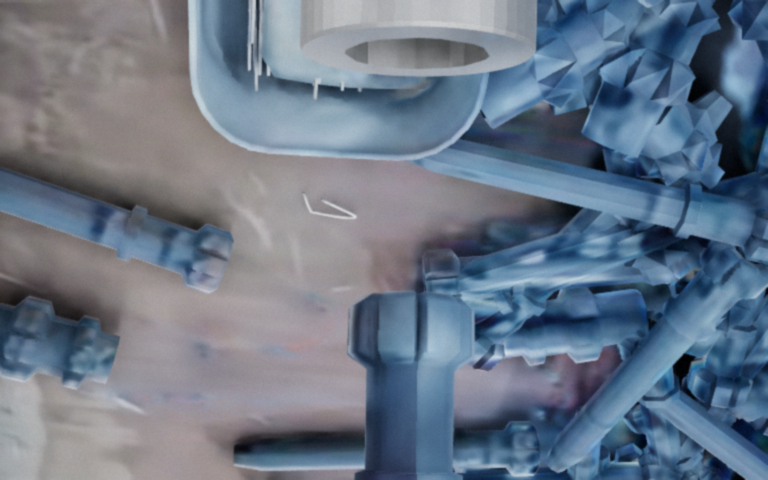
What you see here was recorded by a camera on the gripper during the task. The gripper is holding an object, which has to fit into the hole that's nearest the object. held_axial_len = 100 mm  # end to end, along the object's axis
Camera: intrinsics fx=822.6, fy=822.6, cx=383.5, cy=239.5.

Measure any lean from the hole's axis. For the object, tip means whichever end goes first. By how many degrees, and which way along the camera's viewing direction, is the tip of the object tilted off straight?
15° away from the camera
